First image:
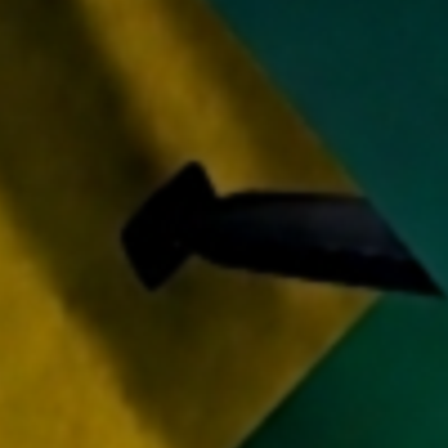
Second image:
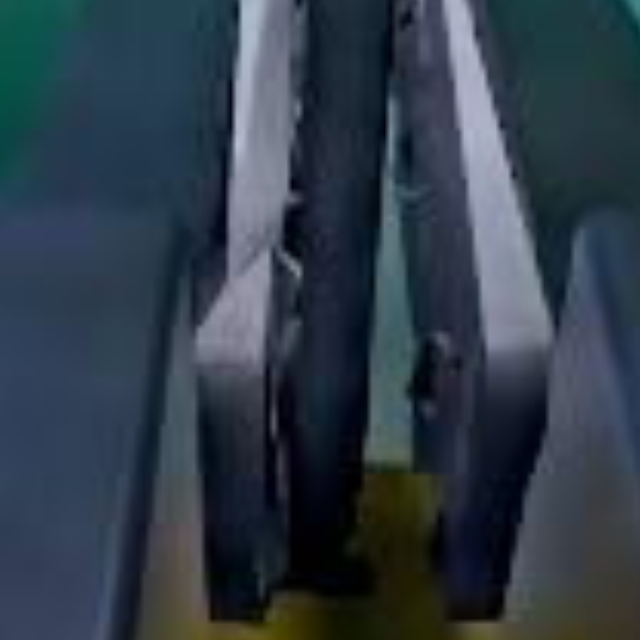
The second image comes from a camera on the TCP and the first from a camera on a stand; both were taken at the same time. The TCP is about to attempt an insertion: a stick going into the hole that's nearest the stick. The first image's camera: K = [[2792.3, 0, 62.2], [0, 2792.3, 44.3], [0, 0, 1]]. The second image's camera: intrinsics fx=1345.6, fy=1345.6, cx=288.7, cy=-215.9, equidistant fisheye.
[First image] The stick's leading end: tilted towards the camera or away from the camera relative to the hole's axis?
Towards
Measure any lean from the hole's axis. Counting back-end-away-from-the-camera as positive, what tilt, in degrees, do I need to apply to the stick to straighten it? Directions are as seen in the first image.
-5 degrees
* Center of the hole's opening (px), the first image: (173, 224)
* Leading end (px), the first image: (177, 223)
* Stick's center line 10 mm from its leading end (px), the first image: (326, 241)
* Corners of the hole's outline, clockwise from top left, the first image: (115, 232), (197, 153), (229, 217), (149, 297)
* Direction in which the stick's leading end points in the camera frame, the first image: [-0.71, -0.04, 0.71]
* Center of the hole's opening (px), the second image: (318, 572)
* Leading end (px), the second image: (318, 569)
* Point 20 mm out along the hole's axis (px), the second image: (360, 307)
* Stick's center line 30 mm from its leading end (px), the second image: (338, 131)
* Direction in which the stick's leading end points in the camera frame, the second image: [-0.03, 1.00, 0.09]
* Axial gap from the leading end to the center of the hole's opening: 0.4 mm
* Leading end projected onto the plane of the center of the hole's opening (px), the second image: (318, 574)
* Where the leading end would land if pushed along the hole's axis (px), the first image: (172, 222)
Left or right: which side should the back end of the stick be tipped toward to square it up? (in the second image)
Right
